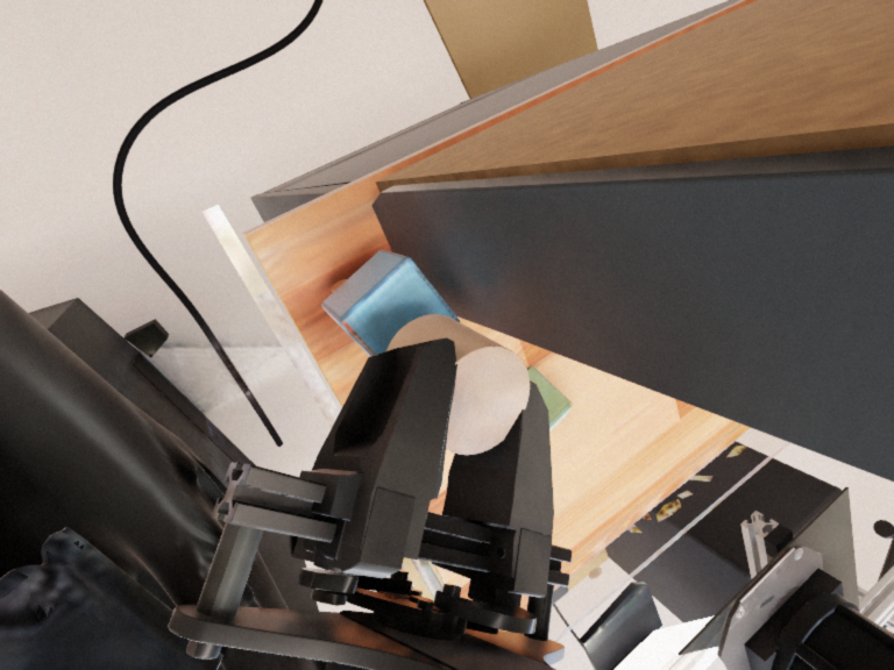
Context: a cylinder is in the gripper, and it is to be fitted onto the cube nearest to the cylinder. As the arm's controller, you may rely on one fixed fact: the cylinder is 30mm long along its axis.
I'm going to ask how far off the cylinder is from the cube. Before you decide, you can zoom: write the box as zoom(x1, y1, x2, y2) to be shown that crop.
zoom(240, 170, 550, 480)
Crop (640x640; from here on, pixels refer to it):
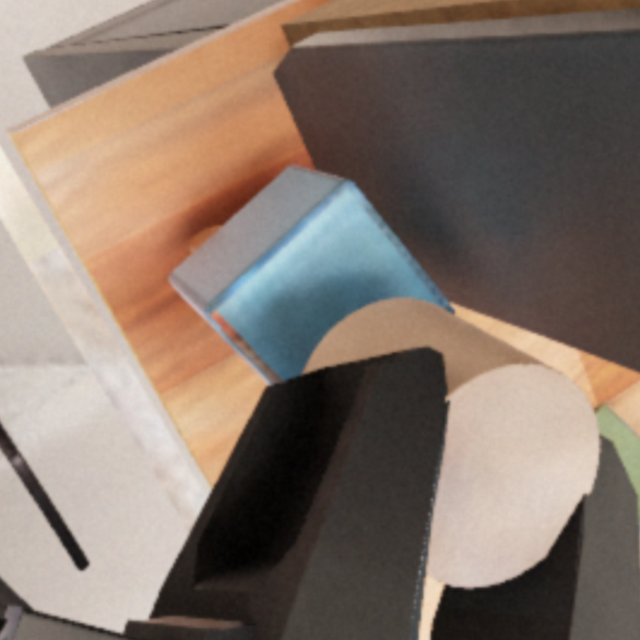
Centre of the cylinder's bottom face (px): (389, 395)
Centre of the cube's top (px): (339, 313)
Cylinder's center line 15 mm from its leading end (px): (442, 433)
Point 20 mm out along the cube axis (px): (389, 343)
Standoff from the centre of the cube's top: 16.7 mm
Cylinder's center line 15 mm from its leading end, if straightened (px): (434, 427)
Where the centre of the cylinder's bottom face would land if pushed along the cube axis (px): (348, 365)
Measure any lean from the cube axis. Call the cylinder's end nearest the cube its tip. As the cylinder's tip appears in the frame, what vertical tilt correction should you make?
Tip tilted down
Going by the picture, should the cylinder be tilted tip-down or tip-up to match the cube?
tip-down
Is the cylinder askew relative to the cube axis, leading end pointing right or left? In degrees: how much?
4.5° left
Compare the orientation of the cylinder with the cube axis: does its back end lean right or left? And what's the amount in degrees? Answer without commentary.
4.5° right
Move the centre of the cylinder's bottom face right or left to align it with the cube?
Left
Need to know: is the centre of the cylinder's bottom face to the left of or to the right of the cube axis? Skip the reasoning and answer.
Right
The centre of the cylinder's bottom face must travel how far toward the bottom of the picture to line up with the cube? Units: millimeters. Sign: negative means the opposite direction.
-8.6
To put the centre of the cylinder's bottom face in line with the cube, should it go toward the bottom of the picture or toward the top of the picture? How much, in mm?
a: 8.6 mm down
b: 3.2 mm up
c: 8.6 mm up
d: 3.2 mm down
c
